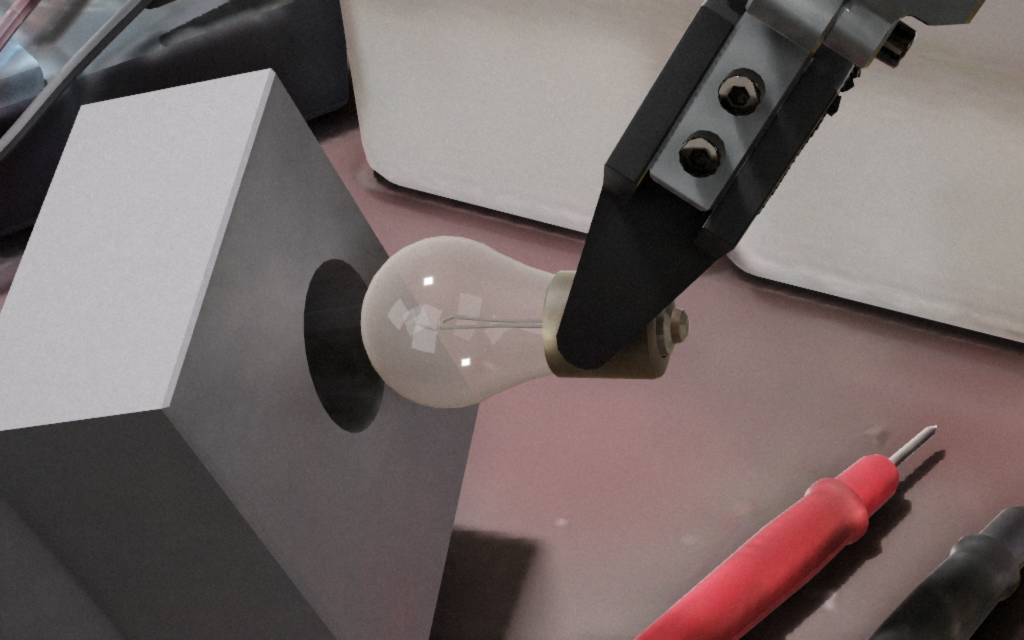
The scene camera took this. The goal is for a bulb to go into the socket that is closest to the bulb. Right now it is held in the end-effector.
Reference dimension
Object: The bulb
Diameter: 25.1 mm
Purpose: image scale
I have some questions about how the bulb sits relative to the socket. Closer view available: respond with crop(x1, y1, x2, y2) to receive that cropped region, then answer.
crop(210, 20, 790, 600)
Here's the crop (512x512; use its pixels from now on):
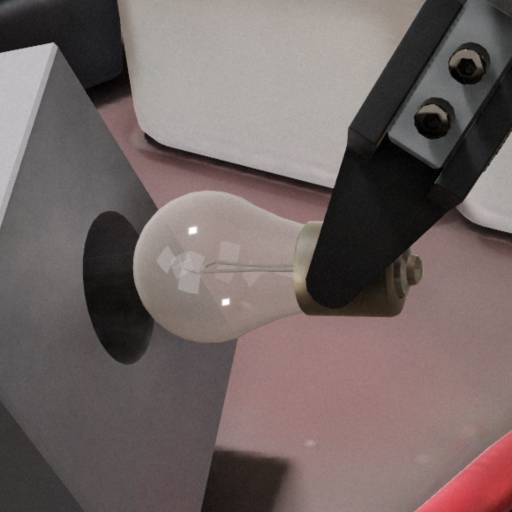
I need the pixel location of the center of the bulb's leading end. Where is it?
[138, 265]
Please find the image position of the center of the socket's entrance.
[119, 287]
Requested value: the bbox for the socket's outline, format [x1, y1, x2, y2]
[82, 211, 154, 364]
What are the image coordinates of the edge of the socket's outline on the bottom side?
[131, 364]
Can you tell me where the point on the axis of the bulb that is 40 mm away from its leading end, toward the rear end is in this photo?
[369, 269]
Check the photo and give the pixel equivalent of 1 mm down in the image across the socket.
6.0
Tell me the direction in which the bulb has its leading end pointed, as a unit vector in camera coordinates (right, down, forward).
[-0.95, -0.01, 0.31]
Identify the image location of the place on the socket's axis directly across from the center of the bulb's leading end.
[136, 285]
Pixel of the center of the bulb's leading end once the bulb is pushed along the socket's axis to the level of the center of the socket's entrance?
[121, 268]
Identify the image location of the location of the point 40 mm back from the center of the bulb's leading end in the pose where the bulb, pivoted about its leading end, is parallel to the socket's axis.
[361, 232]
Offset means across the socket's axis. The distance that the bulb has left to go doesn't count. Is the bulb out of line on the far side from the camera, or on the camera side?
On the far side from the camera, 1.6 mm.
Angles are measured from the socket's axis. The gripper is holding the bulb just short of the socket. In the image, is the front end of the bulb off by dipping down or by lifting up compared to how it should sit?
up
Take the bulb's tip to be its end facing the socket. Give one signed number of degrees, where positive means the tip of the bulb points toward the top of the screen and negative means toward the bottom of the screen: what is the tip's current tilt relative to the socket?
9
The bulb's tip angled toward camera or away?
toward
